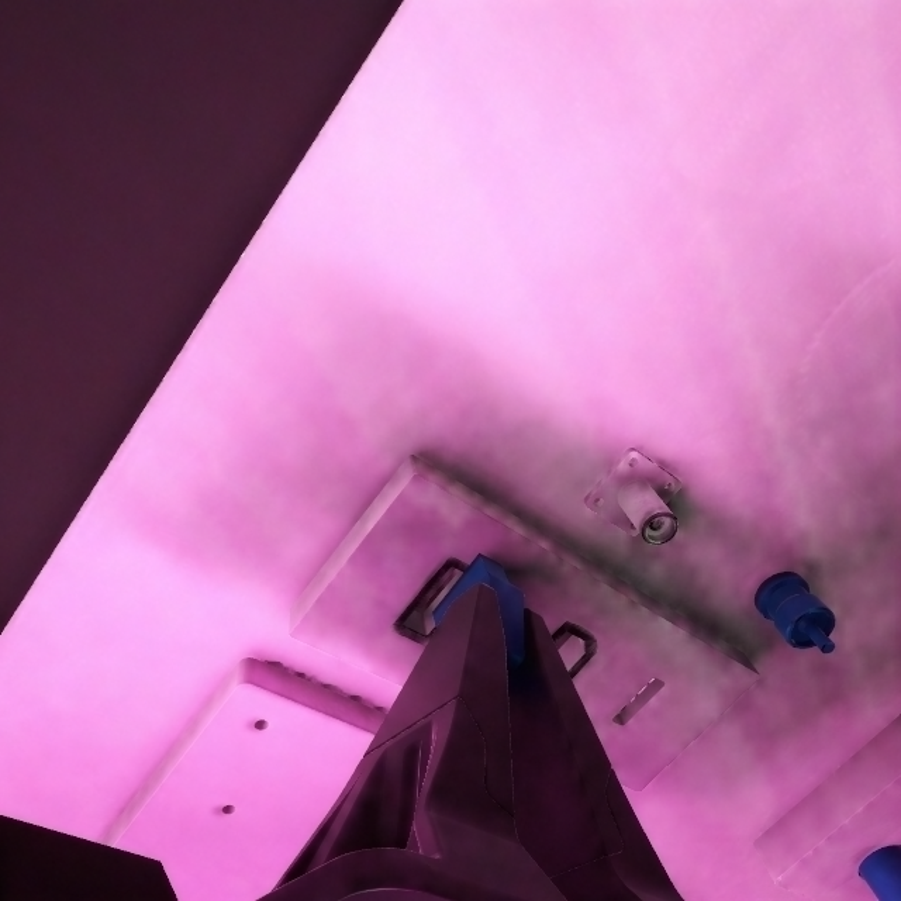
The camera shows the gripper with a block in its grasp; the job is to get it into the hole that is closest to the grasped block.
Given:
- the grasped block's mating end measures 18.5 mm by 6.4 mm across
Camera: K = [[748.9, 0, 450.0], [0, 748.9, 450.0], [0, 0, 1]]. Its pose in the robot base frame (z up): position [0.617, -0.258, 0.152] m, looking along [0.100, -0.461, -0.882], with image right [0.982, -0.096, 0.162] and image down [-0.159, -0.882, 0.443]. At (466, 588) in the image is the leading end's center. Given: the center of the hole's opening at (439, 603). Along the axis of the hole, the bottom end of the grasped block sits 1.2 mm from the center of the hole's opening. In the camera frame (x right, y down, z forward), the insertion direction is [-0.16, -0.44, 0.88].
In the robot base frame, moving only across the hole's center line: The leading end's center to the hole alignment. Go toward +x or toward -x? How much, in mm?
-x, 6.5 mm
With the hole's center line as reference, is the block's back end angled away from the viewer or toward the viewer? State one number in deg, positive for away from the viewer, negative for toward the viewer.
-1
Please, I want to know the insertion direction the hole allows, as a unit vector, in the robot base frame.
[0.00, 0.00, -1.00]
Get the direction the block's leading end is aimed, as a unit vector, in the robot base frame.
[-0.01, -0.02, -1.00]
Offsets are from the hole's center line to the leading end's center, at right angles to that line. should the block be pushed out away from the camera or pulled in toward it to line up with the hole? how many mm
pushed out away from the camera, 2.8 mm
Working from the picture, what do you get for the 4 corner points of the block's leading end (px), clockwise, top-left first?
(479, 552), (501, 564), (454, 623), (431, 612)
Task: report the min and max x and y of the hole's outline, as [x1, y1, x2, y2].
[401, 565, 477, 638]
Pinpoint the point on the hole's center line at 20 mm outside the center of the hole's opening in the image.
(453, 663)
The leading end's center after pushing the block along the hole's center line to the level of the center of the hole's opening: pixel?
(465, 585)
